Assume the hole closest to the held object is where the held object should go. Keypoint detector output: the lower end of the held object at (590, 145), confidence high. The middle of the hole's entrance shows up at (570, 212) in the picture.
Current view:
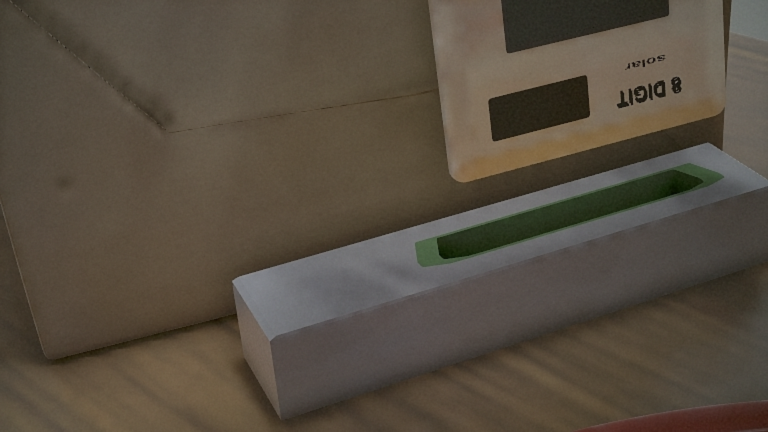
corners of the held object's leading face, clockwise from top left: (445, 179), (708, 109), (724, 114), (456, 186)
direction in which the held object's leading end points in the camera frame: [0.13, 0.92, 0.36]
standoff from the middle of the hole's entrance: 19.3 mm
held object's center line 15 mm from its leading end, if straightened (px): (591, 67)
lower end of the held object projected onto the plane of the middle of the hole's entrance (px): (589, 239)
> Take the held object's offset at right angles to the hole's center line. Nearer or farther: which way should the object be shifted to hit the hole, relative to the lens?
Farther
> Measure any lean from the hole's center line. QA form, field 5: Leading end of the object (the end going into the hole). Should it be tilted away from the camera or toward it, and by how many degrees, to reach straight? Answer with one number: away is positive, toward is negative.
8°
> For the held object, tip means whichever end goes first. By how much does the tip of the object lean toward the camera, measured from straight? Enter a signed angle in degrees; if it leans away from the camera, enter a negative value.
8°
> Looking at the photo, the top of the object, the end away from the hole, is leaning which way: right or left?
left
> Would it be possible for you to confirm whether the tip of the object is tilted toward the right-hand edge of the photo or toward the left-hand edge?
It is tilted toward the right-hand edge.
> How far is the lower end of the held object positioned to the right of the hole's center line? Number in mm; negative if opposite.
3.5
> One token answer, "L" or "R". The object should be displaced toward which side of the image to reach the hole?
L
